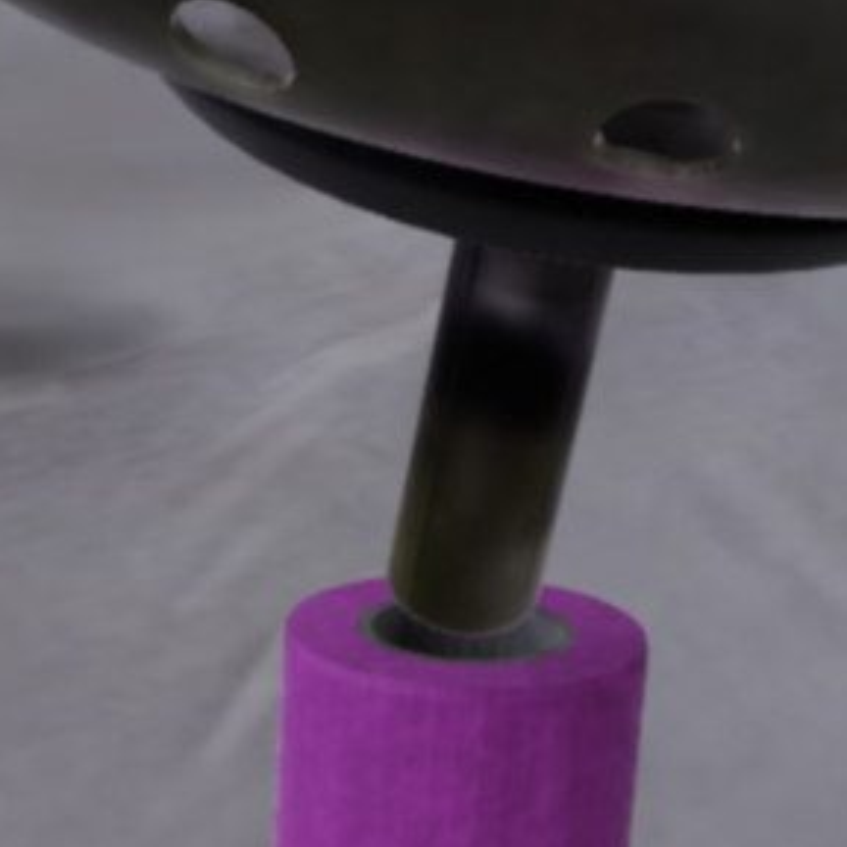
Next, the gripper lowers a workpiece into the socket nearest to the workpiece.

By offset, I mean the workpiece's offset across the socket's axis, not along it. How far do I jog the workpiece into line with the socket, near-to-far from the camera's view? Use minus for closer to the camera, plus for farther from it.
+9.4 mm
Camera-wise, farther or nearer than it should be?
Nearer
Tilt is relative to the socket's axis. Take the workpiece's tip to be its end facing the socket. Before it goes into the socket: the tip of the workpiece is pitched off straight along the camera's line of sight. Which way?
Away from the lens
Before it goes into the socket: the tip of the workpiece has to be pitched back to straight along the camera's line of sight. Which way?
Toward the lens
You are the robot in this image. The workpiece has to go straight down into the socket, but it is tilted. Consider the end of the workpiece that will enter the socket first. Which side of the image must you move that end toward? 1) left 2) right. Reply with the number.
2
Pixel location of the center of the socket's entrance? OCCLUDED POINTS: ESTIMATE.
[465, 628]
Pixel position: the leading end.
[457, 607]
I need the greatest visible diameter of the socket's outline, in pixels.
190 px
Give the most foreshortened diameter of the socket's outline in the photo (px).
59 px
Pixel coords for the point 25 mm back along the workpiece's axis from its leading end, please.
[574, 74]
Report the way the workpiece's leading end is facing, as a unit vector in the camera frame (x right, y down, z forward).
[-0.09, 0.78, 0.62]
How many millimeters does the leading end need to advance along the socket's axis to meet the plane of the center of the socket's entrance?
4.1 mm
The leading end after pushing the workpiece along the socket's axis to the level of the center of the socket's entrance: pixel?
[451, 694]
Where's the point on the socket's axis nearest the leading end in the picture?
[471, 546]
